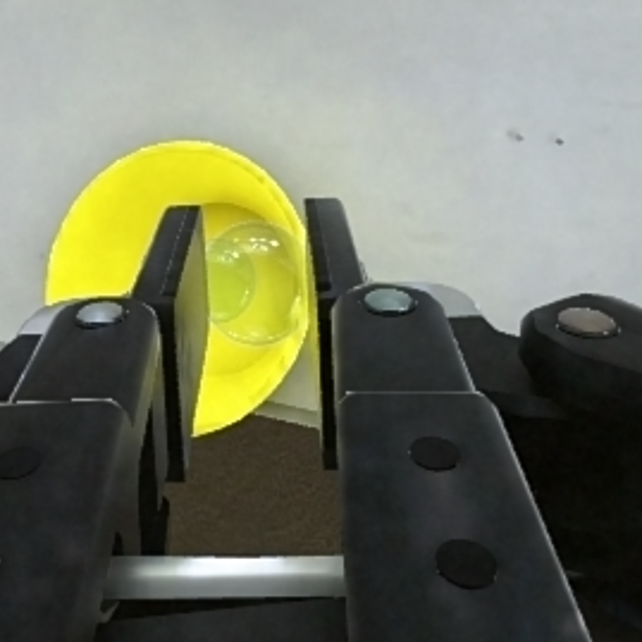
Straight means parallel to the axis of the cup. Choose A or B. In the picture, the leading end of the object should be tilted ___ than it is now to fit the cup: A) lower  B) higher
A

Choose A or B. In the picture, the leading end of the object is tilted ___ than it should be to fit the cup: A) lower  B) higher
B

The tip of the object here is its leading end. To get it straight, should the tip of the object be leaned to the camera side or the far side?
Lean it 13° to the camera side.

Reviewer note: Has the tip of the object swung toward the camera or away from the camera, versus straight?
The tip has swung 13° away from the camera.

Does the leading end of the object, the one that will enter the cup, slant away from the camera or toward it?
away

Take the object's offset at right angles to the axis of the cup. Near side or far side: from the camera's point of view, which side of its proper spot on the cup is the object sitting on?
Near side
